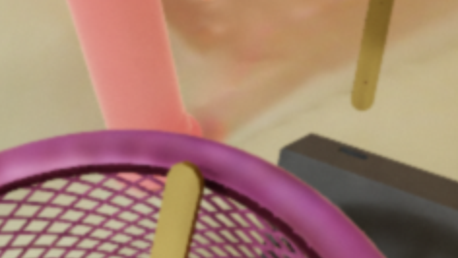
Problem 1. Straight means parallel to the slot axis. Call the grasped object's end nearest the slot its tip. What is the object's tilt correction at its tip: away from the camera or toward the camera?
The tip needs 7.5° toward the camera.
